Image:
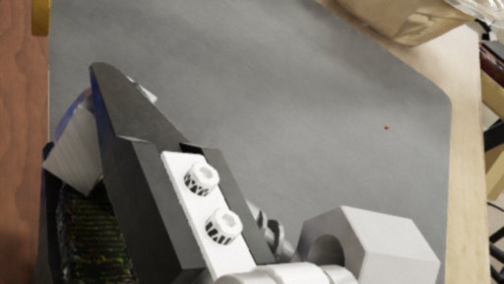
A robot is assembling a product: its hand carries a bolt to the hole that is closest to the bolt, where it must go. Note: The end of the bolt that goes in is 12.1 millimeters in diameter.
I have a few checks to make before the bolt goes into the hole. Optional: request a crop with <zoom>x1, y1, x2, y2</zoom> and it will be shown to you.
<zoom>240, 164, 360, 284</zoom>
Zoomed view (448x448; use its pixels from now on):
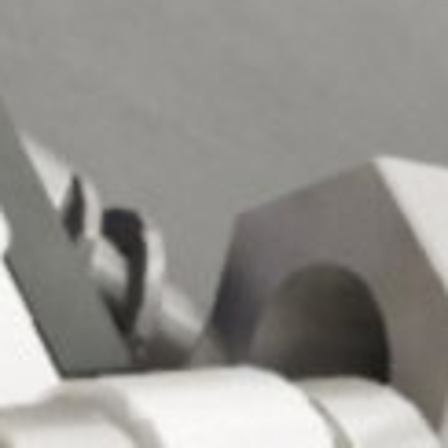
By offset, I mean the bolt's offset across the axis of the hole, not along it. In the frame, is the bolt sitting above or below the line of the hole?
Below
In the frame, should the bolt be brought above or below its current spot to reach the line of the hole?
Above
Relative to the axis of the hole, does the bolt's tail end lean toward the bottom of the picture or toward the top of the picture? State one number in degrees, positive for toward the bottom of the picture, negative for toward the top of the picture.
-26
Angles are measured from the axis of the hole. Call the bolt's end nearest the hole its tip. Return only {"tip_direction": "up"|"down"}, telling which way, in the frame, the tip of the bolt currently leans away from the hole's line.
{"tip_direction": "down"}
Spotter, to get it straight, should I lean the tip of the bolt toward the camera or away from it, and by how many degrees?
Away from the camera, 17°
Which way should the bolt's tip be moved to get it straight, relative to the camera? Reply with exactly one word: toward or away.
away
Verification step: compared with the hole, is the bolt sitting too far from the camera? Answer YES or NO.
YES
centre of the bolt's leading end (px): [210, 376]
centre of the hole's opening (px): [315, 374]
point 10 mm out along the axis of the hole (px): [185, 357]
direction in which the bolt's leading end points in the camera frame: [0.81, 0.57, 0.13]
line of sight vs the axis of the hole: 51 degrees
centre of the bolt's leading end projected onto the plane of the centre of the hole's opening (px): [238, 379]
